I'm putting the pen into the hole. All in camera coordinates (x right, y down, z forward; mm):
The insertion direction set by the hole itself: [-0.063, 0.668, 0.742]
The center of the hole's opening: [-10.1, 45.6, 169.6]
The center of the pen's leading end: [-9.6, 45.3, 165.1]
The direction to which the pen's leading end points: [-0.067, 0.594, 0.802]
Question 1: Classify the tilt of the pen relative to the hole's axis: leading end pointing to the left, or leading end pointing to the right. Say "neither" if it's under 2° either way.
neither

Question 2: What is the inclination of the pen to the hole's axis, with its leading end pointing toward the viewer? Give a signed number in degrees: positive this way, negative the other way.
-5.5

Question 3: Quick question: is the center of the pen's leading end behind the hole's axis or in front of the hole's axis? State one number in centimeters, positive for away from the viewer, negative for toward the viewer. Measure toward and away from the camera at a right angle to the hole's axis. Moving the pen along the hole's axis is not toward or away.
-0.3
